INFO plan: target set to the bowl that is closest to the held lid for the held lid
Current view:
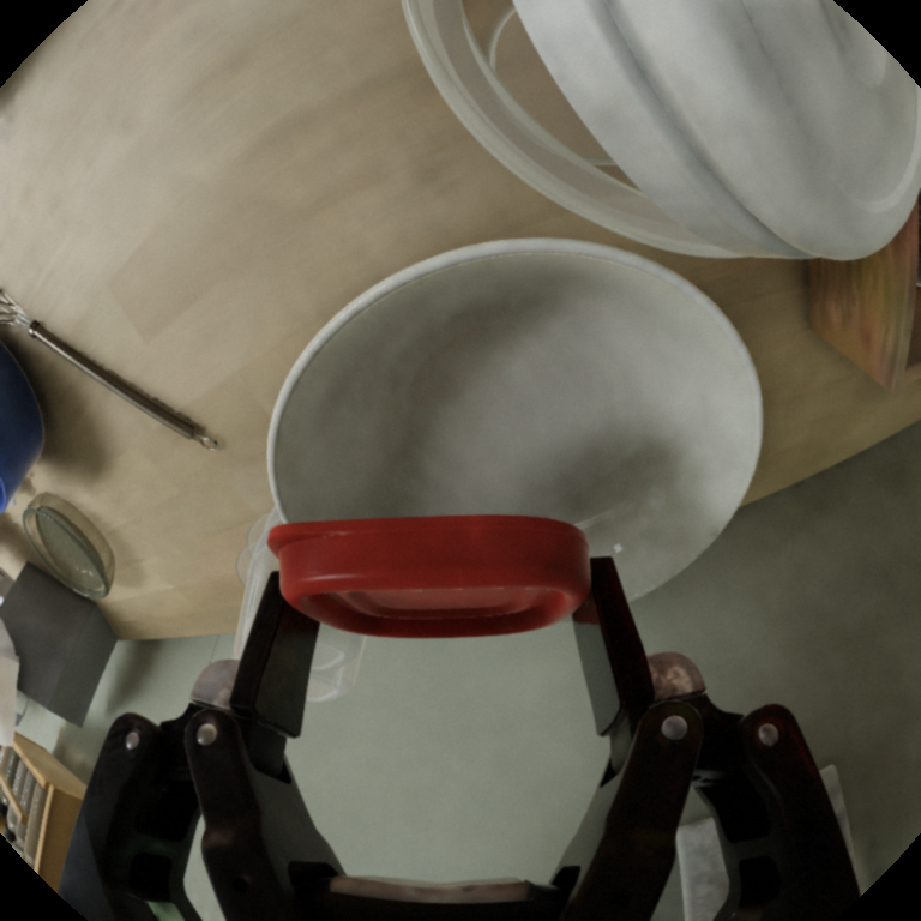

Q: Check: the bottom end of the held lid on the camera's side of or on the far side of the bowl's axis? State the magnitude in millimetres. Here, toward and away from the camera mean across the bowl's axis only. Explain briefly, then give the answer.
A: Leading end at [433, 572], bowl at [529, 517]
Gap along the axis ≈ 19.5 mm
Pushed straight in, it lands at [436, 513]
Its miss has a component of 10.3 px towards the camera
Scale that way ≈ 2.46 px/mm
Offset = 10.3 / 2.46 = 4.2 mm
Answer: Camera's side, 4.2 mm

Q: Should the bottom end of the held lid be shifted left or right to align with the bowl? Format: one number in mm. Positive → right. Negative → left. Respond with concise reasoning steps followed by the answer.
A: Leading end at [433, 572], bowl at [529, 517]
Gap along the axis ≈ 19.5 mm
Pushed straight in, it lands at [436, 513]
Its miss has a component of 93.0 px left
Scale that way ≈ 3.65 px/mm
Offset = 93.0 / 3.65 = 25.5 mm
Answer: +25.5

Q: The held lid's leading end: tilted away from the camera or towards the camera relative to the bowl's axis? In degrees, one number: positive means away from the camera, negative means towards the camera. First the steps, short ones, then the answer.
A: Leading end at [433, 572]
10 mm back along its center line: [433, 612]
If it were straight, that would be at [431, 607]
The difference has a component of 6.7 px away from the camera
At about 2.18 px/mm, that's 6.7 / 2.18 = 3.1 mm
Its tail end leans asin(3.1 / 10) = 18° that way, so its leading end points towards the camera
Answer: -18

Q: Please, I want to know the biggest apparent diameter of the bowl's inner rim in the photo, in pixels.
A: 482 px

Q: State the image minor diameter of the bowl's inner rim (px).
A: 371 px

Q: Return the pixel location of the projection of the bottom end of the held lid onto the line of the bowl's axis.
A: [538, 575]
